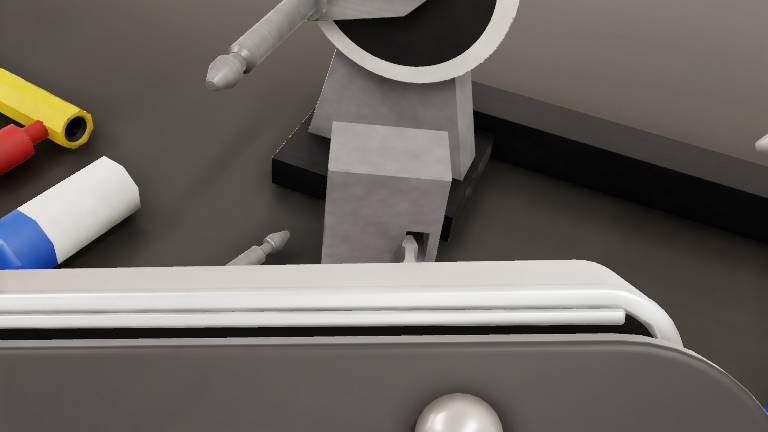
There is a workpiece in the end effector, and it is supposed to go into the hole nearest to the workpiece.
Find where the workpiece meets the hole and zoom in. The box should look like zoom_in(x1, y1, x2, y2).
zoom_in(370, 200, 470, 300)
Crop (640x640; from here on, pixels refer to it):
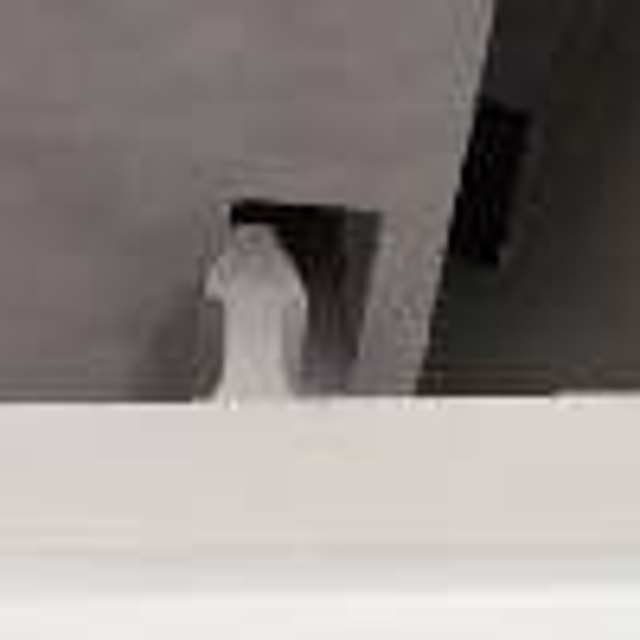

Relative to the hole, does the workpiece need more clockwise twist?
Yes.

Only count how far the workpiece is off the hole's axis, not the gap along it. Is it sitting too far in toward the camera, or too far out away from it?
Too far in toward the camera

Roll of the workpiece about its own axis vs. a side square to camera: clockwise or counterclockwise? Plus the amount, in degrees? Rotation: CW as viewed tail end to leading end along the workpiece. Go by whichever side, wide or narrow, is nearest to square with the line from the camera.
3.3° clockwise

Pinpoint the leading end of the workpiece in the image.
(248, 273)

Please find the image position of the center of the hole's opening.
(292, 296)

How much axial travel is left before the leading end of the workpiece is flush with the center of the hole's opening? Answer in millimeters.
0.6 mm

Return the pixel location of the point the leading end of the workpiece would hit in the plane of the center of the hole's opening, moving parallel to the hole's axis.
(248, 264)
